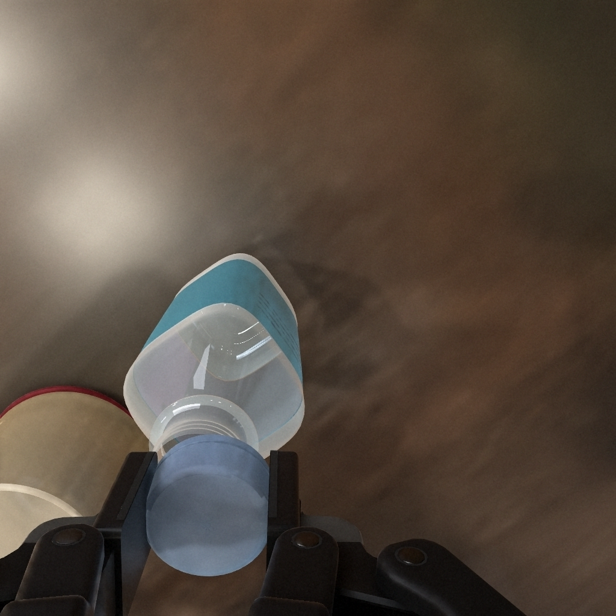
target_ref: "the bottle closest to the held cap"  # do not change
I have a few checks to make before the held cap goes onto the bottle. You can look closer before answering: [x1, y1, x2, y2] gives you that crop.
[140, 370, 380, 610]
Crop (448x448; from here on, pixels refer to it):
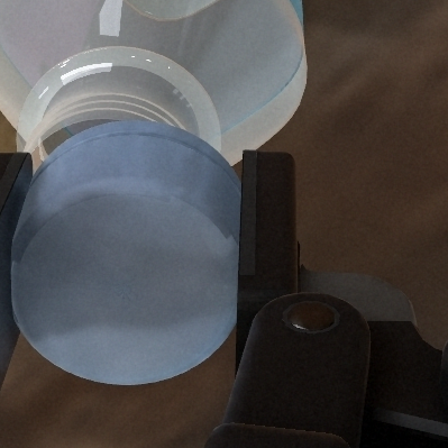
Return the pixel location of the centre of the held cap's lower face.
(137, 219)
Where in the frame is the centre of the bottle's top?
(106, 195)
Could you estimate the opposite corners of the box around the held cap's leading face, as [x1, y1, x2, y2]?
[23, 118, 249, 314]
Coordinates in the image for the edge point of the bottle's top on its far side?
(89, 274)
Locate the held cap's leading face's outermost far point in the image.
(116, 313)
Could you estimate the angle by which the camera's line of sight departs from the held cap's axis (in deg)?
33
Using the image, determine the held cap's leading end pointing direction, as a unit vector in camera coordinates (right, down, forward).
[-0.05, -0.29, 0.96]
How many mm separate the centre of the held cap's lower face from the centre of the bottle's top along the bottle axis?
9.5 mm
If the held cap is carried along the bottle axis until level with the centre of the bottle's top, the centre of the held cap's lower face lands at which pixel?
(143, 183)
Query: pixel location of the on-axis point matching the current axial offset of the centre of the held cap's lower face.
(97, 231)
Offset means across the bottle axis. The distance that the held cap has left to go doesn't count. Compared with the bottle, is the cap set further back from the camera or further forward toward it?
Further forward
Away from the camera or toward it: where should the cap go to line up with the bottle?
Away from it
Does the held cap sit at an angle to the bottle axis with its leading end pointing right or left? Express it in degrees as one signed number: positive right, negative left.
-1
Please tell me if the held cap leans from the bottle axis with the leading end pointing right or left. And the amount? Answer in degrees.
1° left
